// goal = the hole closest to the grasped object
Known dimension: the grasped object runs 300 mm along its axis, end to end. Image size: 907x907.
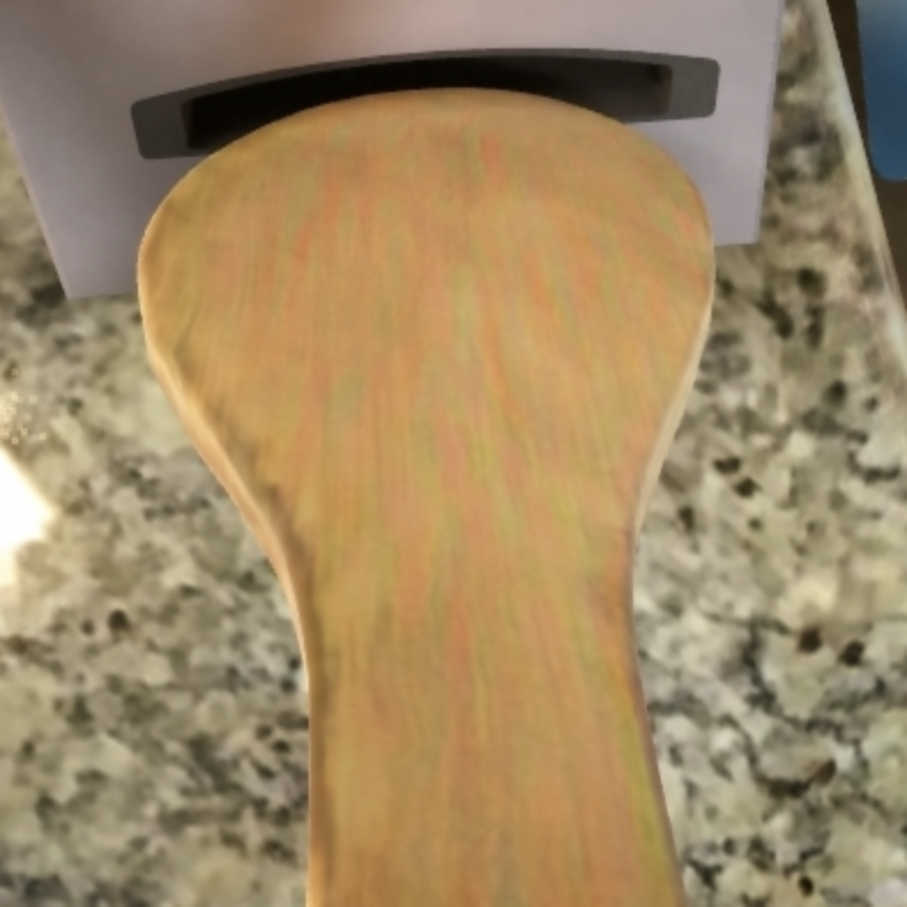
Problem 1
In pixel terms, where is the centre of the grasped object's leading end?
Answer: (415, 104)

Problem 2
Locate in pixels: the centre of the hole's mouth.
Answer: (429, 96)

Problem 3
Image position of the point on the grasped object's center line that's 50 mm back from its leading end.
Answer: (427, 275)

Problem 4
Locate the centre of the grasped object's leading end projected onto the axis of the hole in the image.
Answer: (430, 105)

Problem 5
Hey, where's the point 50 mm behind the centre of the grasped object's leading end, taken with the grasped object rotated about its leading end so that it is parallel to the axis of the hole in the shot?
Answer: (434, 383)

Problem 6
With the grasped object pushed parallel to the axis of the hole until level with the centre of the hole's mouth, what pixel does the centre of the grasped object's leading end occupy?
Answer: (414, 94)

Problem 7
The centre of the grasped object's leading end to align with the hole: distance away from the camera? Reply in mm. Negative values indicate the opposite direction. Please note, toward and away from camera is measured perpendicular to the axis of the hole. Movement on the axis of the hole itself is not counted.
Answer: 0

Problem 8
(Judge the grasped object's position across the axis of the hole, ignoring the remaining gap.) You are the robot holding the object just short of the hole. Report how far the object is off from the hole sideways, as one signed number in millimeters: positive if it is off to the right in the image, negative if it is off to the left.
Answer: -2 mm

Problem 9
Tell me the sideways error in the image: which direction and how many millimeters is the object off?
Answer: Left, 2 mm

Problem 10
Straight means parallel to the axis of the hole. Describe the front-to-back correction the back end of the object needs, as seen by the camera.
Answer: Leaning away from the camera

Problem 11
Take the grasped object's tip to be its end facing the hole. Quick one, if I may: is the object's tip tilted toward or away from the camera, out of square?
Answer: Away

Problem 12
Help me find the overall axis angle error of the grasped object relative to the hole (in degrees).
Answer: 16.4°
